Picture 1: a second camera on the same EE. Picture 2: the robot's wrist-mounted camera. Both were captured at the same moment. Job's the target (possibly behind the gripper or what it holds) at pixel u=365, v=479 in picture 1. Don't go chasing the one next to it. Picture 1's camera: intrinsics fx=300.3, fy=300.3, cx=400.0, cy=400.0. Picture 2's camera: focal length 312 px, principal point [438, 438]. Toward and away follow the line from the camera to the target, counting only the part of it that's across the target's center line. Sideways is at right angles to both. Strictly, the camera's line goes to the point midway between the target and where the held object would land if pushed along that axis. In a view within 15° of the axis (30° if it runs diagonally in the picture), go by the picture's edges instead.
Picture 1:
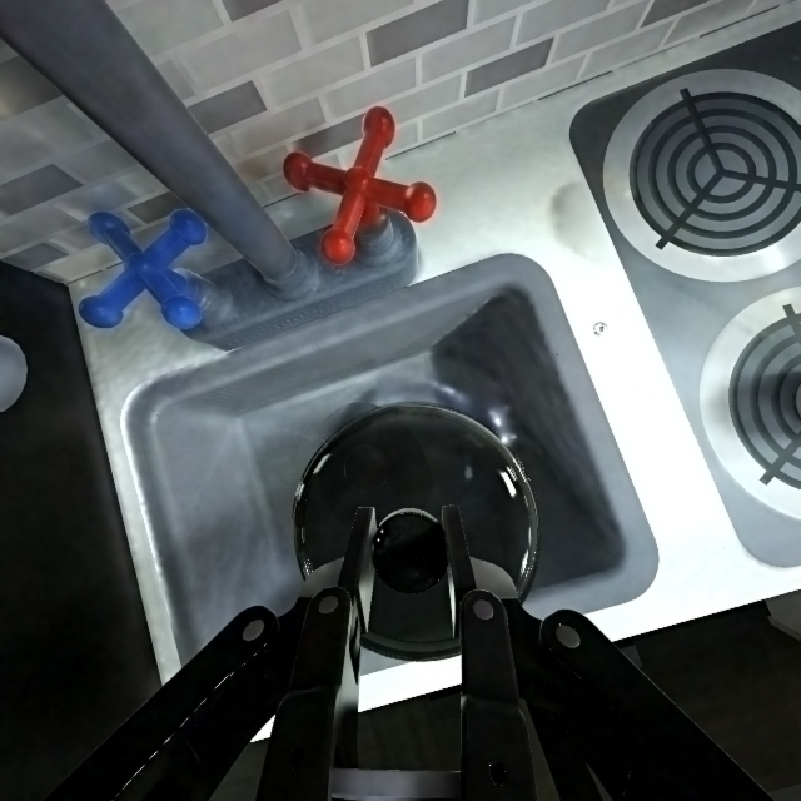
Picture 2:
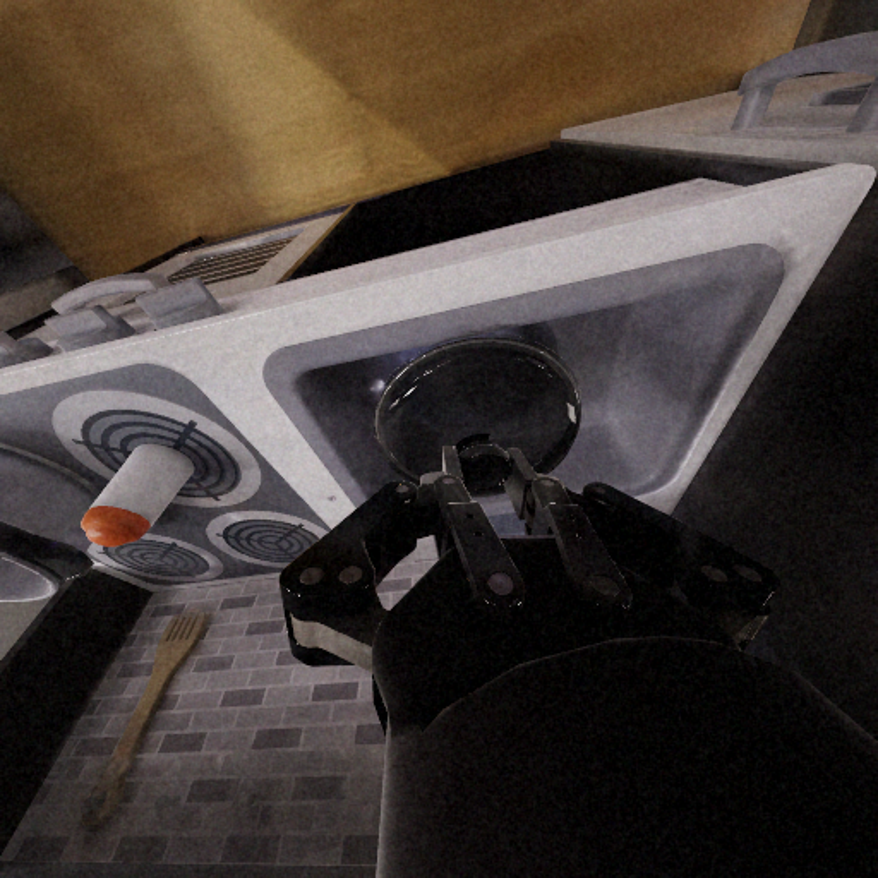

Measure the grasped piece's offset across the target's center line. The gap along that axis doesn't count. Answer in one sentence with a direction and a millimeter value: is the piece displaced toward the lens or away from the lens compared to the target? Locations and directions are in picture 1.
It is displaced 5.6 mm away from the lens.
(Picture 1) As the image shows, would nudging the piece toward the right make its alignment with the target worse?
Yes
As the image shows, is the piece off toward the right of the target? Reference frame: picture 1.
Yes
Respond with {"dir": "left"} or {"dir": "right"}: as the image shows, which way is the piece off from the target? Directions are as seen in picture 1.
{"dir": "right"}
